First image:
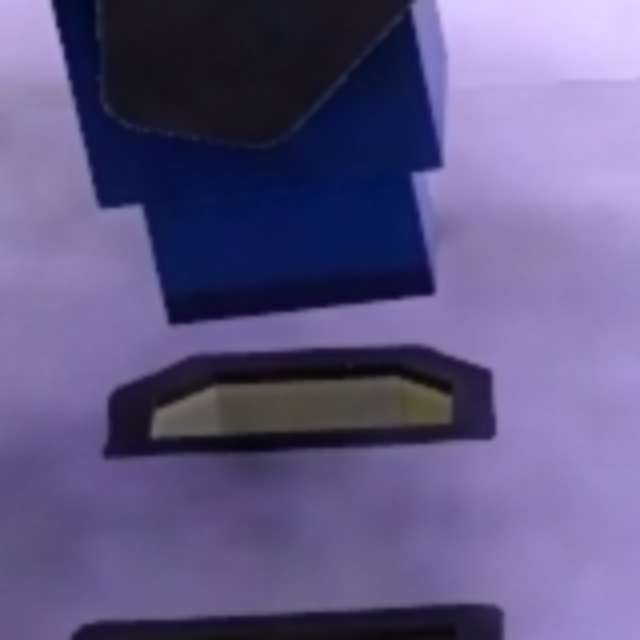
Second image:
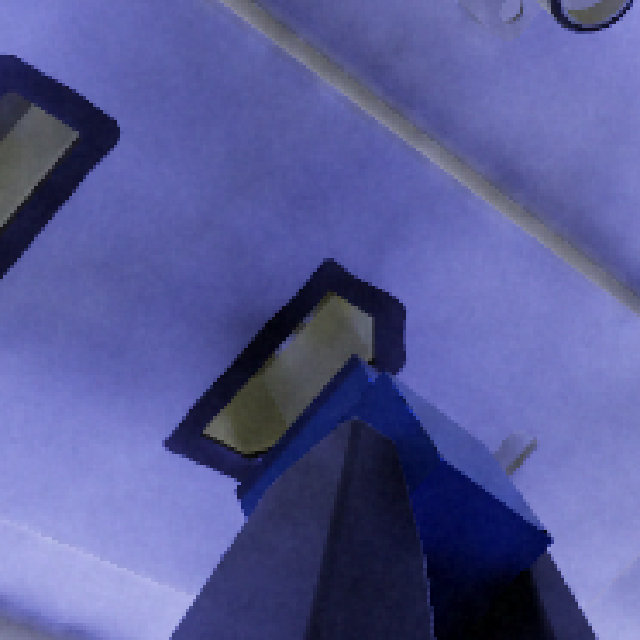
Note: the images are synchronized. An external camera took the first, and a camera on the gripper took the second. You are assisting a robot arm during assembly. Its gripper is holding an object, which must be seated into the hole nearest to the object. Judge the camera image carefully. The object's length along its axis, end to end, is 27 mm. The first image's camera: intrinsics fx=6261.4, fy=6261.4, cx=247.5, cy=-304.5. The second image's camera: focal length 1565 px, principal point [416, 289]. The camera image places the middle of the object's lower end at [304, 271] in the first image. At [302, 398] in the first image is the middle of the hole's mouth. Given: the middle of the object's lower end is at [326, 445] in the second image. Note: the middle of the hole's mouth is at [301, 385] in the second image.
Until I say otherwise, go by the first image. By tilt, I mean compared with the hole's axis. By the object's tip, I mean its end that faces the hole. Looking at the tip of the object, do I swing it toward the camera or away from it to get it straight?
Toward
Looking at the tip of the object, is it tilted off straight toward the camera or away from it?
Away
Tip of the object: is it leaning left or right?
Right.
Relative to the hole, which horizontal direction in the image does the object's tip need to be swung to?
Left
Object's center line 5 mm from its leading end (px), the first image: [290, 205]
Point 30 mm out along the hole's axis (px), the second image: [425, 608]
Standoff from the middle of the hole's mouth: 8.3 mm
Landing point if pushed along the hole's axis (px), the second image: [296, 390]
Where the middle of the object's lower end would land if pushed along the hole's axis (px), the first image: [314, 398]
